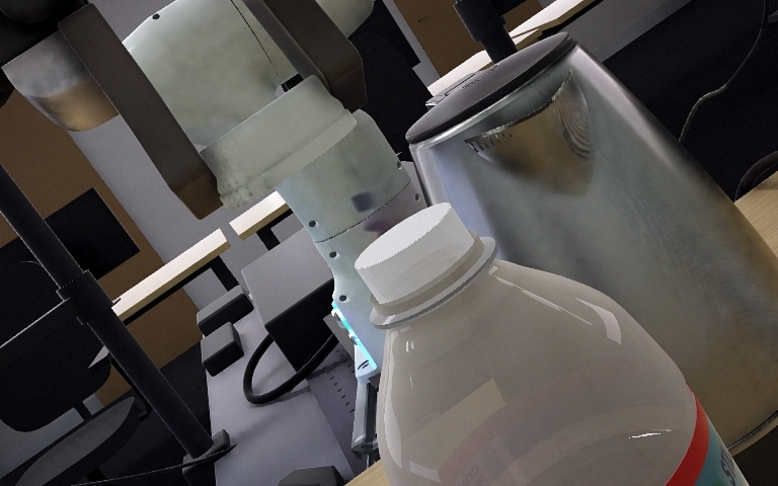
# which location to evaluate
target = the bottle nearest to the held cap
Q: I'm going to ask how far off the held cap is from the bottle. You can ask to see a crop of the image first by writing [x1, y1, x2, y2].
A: [170, 50, 540, 420]
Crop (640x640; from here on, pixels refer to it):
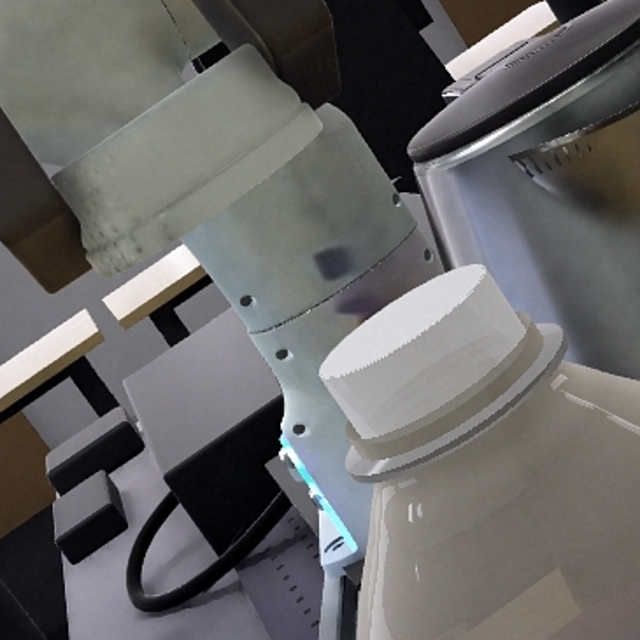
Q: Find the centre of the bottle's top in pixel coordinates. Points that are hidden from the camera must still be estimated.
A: (400, 319)
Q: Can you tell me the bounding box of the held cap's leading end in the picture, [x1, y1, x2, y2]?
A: [102, 126, 323, 280]
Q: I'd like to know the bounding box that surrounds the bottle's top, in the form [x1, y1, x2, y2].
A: [318, 262, 484, 377]
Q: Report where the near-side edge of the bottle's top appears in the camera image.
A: (415, 335)
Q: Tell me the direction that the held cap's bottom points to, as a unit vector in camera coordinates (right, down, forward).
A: [0.55, 0.80, 0.22]
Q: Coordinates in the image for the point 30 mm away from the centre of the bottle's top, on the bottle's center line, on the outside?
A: (250, 92)
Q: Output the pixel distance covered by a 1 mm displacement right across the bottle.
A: 8.9
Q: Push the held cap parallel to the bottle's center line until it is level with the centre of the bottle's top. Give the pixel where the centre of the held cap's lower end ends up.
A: (332, 377)
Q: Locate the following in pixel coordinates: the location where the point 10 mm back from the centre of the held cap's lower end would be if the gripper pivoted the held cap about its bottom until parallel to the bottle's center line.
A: (158, 121)
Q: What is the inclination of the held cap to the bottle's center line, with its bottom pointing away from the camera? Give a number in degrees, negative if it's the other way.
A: +1
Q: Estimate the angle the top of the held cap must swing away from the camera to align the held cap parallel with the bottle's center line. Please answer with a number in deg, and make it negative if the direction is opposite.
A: +1
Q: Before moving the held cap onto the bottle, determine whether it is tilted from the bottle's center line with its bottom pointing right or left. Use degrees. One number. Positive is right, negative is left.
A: +1
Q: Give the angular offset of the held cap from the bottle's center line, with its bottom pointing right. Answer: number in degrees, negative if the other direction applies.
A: +1
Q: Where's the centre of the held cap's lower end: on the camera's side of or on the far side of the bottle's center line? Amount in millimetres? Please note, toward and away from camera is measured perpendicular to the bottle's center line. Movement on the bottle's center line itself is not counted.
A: 5.8 mm to the camera's side
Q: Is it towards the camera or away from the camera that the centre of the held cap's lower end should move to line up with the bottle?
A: Away
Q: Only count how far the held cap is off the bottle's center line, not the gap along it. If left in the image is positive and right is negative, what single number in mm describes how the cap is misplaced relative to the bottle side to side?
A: +9.8 mm
